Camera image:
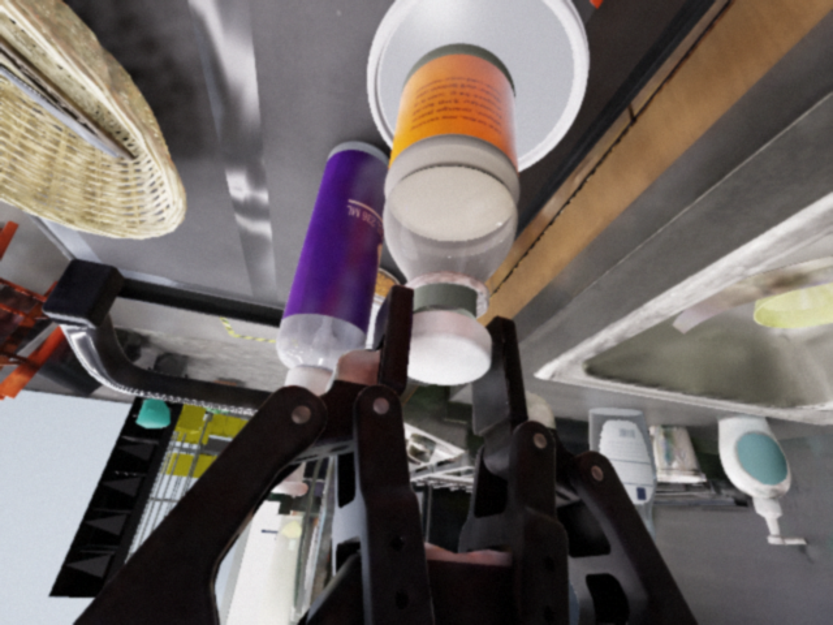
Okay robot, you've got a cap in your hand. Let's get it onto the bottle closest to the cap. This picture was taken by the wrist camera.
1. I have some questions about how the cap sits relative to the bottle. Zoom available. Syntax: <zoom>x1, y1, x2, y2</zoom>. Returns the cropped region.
<zoom>330, 210, 510, 390</zoom>
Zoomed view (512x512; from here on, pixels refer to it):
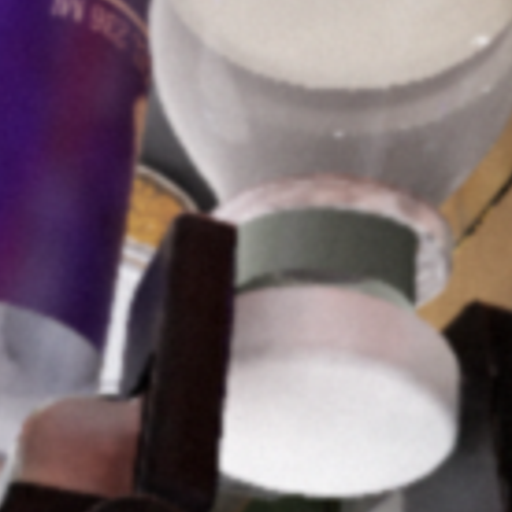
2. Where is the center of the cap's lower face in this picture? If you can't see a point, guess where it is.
(315, 368)
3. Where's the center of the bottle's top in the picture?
(328, 270)
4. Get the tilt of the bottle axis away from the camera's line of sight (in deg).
61
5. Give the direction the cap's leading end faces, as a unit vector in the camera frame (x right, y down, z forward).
[0.12, -0.81, 0.58]
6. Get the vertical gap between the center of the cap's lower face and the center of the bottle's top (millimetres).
19.5
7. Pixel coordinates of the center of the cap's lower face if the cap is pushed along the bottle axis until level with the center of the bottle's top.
(324, 234)
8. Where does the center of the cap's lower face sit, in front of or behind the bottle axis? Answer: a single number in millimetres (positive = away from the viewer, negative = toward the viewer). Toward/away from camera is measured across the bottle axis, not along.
-9.8
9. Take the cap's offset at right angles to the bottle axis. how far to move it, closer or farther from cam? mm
farther, 9.8 mm
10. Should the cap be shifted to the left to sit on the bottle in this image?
No
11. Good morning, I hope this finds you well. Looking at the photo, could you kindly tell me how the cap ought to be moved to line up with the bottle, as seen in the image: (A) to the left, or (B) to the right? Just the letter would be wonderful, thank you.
B
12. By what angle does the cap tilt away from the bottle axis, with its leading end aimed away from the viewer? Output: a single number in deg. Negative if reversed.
8
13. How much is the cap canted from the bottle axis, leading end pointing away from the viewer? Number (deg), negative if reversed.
8
